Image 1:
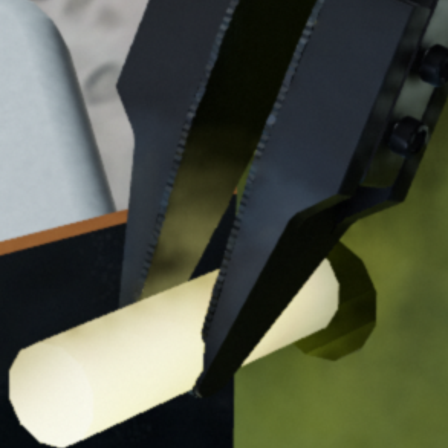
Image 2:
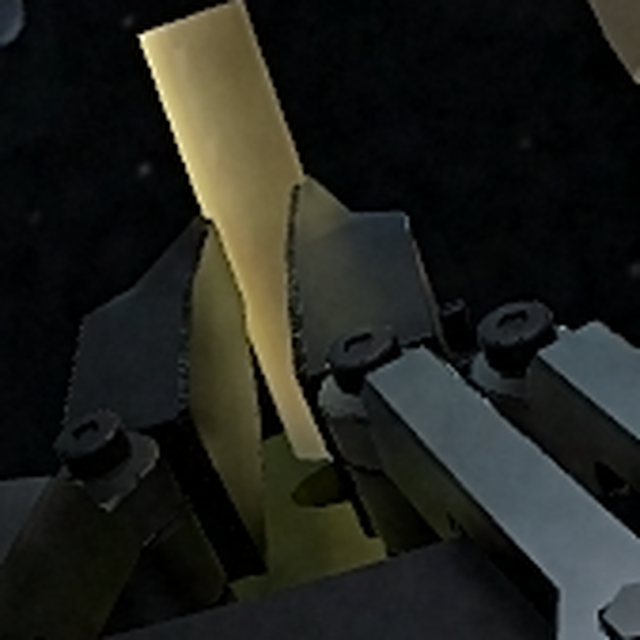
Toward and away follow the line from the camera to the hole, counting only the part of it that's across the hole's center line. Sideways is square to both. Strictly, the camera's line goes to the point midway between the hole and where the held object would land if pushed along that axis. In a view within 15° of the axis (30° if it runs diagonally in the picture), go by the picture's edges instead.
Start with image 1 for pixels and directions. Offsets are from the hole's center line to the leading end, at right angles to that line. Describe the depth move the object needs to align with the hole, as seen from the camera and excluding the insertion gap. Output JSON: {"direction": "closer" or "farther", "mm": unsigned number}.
{"direction": "farther", "mm": 2.0}
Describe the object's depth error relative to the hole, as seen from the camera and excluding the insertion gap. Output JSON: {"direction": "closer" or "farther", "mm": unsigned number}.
{"direction": "closer", "mm": 2.0}
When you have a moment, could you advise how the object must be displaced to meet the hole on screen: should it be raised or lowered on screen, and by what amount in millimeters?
Lowered, 2.6 mm
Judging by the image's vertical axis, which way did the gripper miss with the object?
Up
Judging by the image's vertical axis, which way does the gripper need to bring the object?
Down
